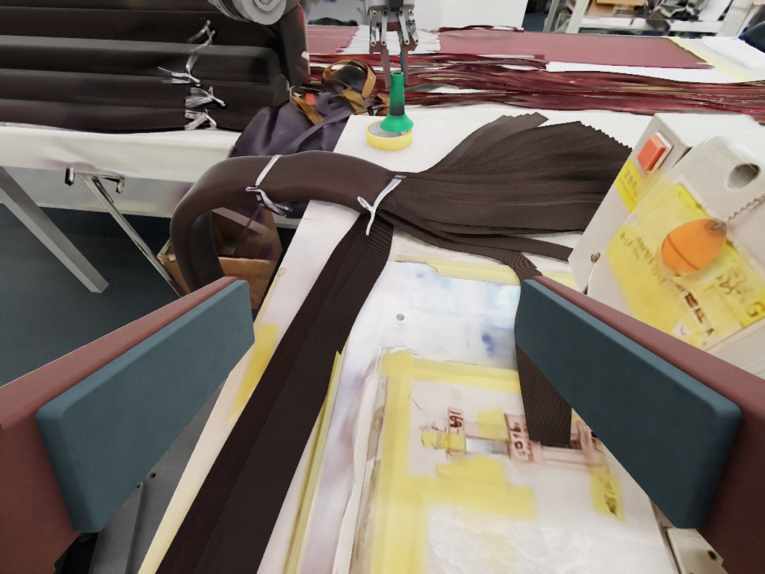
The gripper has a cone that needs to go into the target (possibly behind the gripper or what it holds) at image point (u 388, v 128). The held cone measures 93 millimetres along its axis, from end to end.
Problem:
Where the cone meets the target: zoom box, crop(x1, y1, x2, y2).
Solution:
crop(330, 60, 450, 180)
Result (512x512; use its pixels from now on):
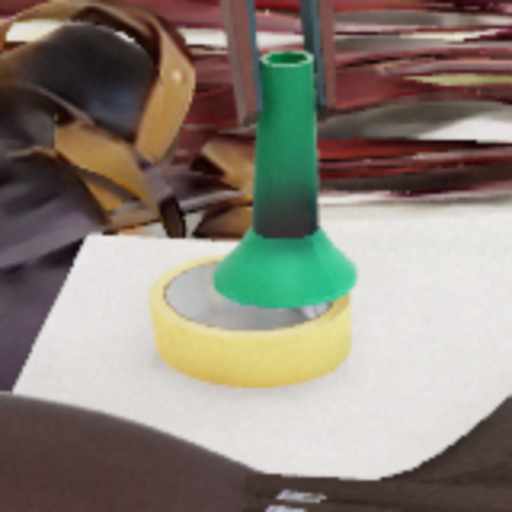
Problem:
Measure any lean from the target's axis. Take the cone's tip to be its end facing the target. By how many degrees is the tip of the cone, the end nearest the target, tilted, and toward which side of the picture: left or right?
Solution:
2.1° to the right
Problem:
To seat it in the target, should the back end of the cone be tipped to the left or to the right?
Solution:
right
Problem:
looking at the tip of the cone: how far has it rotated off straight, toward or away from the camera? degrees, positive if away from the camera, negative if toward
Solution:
-2.1°
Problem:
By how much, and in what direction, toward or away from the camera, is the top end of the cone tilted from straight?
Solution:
2.1° away from the camera
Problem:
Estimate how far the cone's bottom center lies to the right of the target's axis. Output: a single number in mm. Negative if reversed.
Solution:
17
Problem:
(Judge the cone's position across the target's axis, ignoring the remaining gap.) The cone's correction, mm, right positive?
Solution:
-17 mm
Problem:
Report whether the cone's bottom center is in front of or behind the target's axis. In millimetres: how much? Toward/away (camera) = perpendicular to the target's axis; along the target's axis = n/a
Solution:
Unclear from this view: somewhere between 5 mm in front and 10 mm behind. I'd look again from closer, or from another side.
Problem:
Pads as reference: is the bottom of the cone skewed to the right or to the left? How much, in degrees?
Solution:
Right, 1.5°
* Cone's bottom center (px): (284, 278)
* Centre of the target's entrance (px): (249, 294)
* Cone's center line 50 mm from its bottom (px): (284, 165)
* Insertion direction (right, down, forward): [0.00, 0.66, 0.75]
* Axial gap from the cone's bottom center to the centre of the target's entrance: 4 mm
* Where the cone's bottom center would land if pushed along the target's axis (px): (284, 287)
